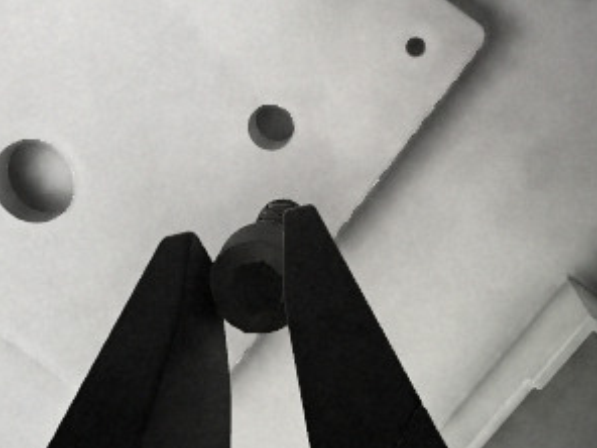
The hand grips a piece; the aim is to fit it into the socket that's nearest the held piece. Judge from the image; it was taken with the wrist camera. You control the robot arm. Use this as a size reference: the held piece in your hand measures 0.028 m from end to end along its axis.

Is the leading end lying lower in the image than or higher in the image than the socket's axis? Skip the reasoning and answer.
lower
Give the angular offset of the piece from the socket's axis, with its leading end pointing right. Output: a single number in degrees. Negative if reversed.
0
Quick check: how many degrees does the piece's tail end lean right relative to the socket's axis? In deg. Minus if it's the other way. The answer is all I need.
0
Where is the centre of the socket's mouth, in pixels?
(271,127)
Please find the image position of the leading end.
(283,222)
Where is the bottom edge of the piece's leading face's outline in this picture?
(283,247)
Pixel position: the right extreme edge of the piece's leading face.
(309,223)
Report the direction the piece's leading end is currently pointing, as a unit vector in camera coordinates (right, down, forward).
[0.08, -0.18, 0.98]
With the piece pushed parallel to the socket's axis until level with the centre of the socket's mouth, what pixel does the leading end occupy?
(303,177)
